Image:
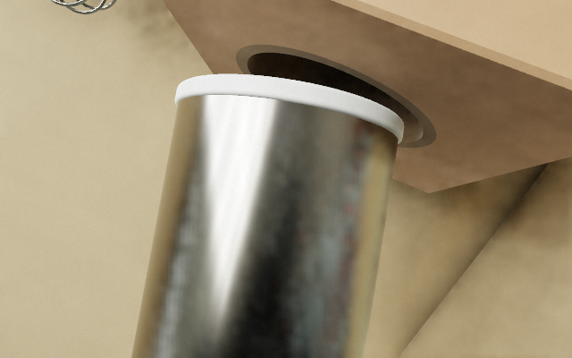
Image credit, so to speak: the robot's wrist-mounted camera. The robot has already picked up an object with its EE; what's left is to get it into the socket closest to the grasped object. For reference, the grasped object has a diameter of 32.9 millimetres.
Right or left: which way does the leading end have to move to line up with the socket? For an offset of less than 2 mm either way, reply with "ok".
right

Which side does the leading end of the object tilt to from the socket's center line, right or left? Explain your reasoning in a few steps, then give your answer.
Leading end at [290, 112]
30 mm back along its center line: [256, 315]
If it were straight, that would be at [206, 301]
The difference has a component of 51.8 px right
At about 6.96 px/mm, that's 51.8 / 6.96 = 7.4 mm
Its rear end leans asin(7.4 / 30) = 14° that way, so its leading end points left
Final answer: left

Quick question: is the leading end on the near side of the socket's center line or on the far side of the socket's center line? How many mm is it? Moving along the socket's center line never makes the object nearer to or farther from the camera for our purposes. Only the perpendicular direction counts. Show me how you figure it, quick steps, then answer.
Leading end at [290, 112], socket at [332, 103]
Gap along the axis ≈ 7.8 mm
Pushed straight in, it lands at [311, 64]
Its miss has a component of 26.4 px to the near side
Scale that way ≈ 1.88 px/mm
Offset = 26.4 / 1.88 = 14.0 mm
Final answer: near side, 14.0 mm
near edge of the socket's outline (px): [349, 73]
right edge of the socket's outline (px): [416, 140]
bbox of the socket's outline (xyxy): [247, 52, 423, 142]
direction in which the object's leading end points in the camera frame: [0.16, -0.98, 0.06]
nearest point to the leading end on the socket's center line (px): [315, 141]
